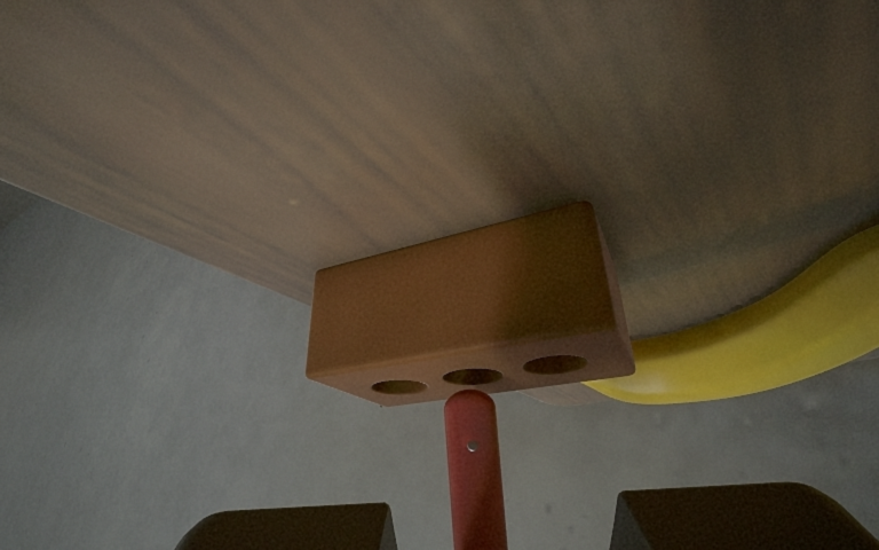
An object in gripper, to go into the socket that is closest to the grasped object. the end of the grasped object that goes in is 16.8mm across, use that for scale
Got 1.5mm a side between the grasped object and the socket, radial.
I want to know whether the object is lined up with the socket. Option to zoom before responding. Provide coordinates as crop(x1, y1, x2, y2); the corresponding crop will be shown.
crop(350, 290, 610, 550)
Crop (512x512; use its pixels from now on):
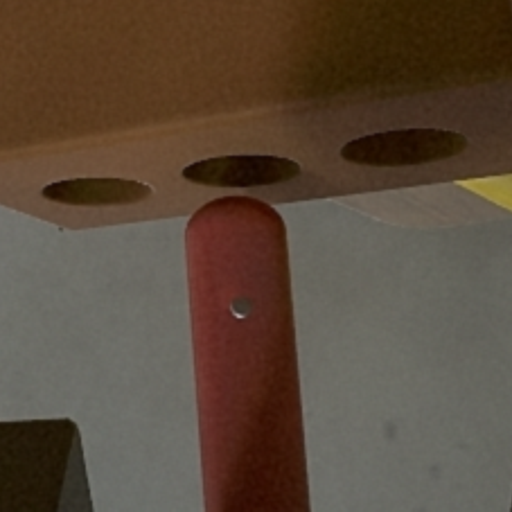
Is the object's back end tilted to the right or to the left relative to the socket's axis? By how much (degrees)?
0.9° right
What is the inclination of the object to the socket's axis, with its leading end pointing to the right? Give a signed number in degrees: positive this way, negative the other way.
-0.9
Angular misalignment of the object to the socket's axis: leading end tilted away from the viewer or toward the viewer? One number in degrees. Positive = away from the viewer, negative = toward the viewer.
1.4
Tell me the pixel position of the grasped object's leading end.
(232, 199)
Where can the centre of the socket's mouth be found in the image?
(241, 171)
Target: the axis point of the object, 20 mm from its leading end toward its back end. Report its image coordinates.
(242, 325)
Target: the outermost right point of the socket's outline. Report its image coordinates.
(300, 168)
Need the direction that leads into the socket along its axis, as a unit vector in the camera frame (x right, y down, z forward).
[-0.04, -0.89, 0.45]
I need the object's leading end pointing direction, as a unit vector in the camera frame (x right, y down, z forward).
[-0.05, -0.88, 0.47]
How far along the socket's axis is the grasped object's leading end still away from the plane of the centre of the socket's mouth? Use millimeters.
5 mm
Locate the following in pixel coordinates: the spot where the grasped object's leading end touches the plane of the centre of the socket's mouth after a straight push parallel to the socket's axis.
(230, 169)
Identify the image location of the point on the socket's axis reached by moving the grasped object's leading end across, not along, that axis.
(243, 201)
